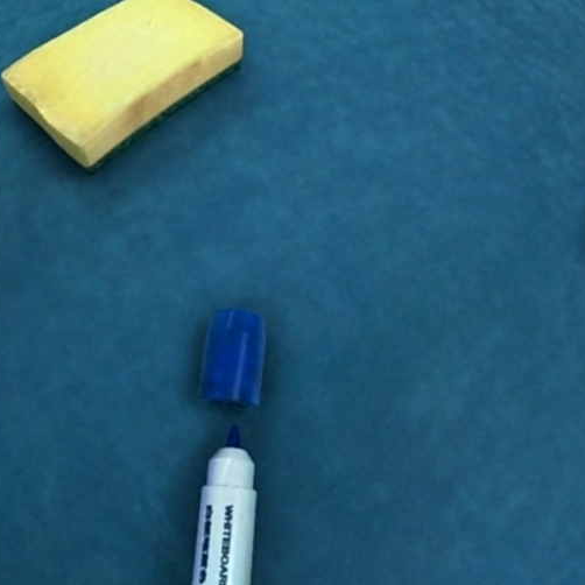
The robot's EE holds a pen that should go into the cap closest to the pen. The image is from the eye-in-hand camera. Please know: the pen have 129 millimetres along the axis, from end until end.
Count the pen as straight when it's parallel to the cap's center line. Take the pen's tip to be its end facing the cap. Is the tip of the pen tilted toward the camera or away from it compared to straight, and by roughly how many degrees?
Away from the camera, 15°
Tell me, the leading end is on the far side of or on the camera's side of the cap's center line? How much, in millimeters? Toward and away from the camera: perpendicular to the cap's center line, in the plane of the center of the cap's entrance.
Hard to tell from this view: probably between 11.0 mm to the camera's side and 7.0 mm to the far side. A closer look or another angle would help.
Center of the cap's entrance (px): (228, 403)
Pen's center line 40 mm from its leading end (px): (223, 555)
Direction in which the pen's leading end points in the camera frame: [0.06, -0.76, 0.65]
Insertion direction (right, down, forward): [0.10, -0.90, 0.43]
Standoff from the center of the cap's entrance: 7.1 mm
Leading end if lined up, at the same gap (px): (225, 425)
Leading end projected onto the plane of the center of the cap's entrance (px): (237, 403)
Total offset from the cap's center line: 5.2 mm
